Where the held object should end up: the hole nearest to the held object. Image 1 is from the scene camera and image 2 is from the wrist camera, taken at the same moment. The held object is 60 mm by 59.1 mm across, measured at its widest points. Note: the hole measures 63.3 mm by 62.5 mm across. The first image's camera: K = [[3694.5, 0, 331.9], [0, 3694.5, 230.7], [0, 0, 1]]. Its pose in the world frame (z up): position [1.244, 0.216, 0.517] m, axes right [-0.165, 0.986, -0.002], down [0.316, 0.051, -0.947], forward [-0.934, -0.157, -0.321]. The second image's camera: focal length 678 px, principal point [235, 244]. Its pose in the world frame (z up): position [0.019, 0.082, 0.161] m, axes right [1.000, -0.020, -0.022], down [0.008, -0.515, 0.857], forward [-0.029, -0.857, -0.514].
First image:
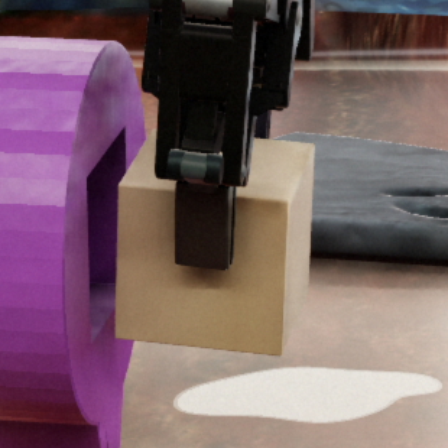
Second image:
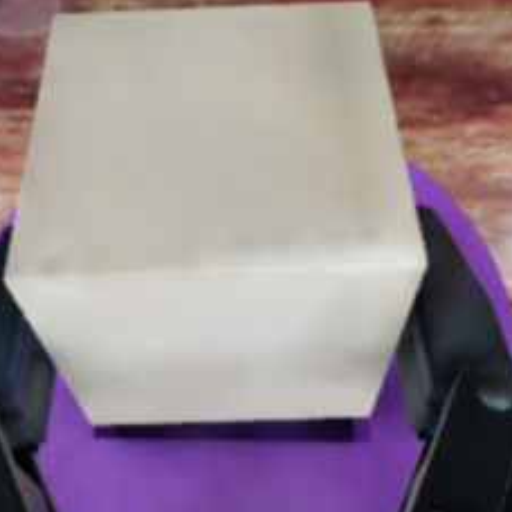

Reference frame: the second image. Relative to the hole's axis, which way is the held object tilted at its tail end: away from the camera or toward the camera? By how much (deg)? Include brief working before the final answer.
Leading end at [227, 301]
50 mm back along its center line: [216, 161]
If it were straight, that would be at [217, 173]
The difference has a component of 12.8 px away from the camera
At about 4.55 px/mm, that's 12.8 / 4.55 = 2.8 mm
Its tail end leans asin(2.8 / 50) = 3° that way, so its leading end points toward the camera
Answer: away, 3°
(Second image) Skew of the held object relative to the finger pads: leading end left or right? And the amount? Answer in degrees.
left, 1°
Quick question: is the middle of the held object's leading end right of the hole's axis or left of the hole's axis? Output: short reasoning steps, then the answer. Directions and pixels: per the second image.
Leading end at [227, 301], hole at [233, 314]
Gap along the axis ≈ 9.0 mm
Pushed straight in, it lands at [228, 317]
Its miss has a component of 5.0 px left
Scale that way ≈ 4.02 px/mm
Offset = 5.0 / 4.02 = 1.2 mm
Answer: left
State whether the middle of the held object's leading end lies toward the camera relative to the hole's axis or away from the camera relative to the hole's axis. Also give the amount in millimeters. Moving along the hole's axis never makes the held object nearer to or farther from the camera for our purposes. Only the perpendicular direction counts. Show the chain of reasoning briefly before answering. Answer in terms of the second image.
The second image: leading end at [227, 301], hole at [233, 314]
The first image: leading end at [133, 231], hole at [108, 233]
Let g be the gap along the axis, d the offset away from the second image's camera, and s the offset to the right in the second image
s ≈ -1.3 mm
In the second image it looks 3.3 mm out along the axis: 0.42 g + 0.91 d + 0.01 s = 3.3
In the first image it looks 8.9 mm out along the axis: 0.98 g + 0.09 d - 0.19 s = 8.9
Solving: g = 8.9 mm, d = -0.5 mm
Answer: toward, 0.5 mm
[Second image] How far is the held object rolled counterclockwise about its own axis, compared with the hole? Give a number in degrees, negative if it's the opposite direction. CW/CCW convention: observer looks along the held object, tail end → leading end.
3
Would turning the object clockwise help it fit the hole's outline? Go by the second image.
Yes.
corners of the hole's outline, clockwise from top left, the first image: [125, 125], [128, 286], [90, 345], [86, 177]
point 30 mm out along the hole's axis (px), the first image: [189, 237]
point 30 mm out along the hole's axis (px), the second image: [229, 254]
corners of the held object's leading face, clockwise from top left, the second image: [111, 206], [339, 198], [370, 417], [89, 426]
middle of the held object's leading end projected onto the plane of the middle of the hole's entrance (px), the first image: [108, 230]
